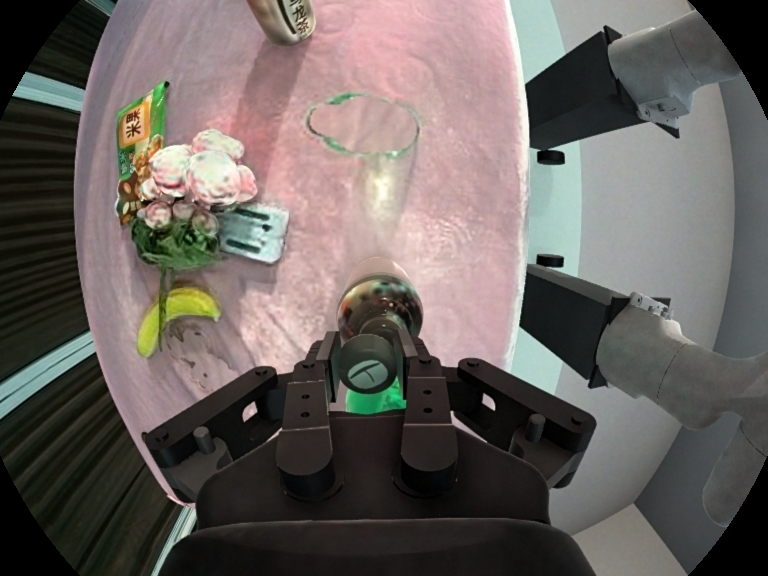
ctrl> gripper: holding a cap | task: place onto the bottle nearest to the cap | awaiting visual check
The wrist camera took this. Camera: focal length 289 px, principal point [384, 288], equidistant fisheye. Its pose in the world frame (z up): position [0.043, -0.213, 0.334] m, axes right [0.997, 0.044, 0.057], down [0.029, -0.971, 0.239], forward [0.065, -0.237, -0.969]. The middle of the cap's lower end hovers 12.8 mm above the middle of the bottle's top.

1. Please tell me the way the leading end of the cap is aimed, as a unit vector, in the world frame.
[-0.01, 0.15, -0.99]

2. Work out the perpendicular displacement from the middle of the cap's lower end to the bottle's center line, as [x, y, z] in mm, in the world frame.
[7.9, 0.9, 0.0]

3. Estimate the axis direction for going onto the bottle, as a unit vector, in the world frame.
[0.00, 0.00, -1.00]

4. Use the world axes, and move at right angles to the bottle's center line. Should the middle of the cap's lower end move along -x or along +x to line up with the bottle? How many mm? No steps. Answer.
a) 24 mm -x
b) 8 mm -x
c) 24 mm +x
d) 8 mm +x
d

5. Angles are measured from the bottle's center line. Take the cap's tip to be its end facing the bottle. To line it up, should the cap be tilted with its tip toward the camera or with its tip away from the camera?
Tilt it 8.8° with its tip away from the camera.

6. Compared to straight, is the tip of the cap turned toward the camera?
Yes

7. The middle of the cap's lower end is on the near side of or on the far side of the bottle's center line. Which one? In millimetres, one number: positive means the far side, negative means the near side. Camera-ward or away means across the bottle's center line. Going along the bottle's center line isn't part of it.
0
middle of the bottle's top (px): [381, 344]
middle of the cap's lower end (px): [367, 356]
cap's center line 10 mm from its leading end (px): [368, 368]
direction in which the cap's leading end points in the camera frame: [-0.06, -0.38, 0.92]
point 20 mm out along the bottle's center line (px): [383, 361]
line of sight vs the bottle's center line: 25.3 degrees
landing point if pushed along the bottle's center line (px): [367, 345]
